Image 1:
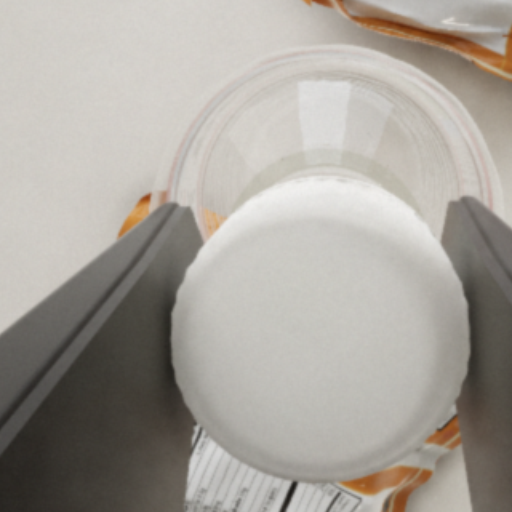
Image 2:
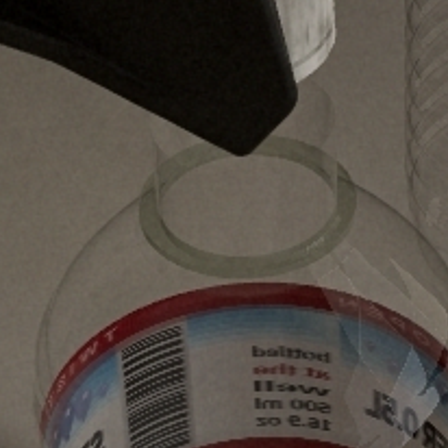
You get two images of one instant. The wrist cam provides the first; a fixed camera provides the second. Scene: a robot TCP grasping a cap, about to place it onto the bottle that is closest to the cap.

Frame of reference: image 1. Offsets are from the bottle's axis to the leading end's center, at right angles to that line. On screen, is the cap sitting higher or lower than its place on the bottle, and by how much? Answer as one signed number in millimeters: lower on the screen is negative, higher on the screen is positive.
-1.7 mm
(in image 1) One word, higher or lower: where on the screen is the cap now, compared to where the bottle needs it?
lower
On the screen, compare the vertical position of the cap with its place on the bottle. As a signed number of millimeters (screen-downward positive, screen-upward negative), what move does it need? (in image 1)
-1.7 mm
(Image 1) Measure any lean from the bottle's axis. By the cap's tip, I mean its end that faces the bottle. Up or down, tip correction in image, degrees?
Down 2°
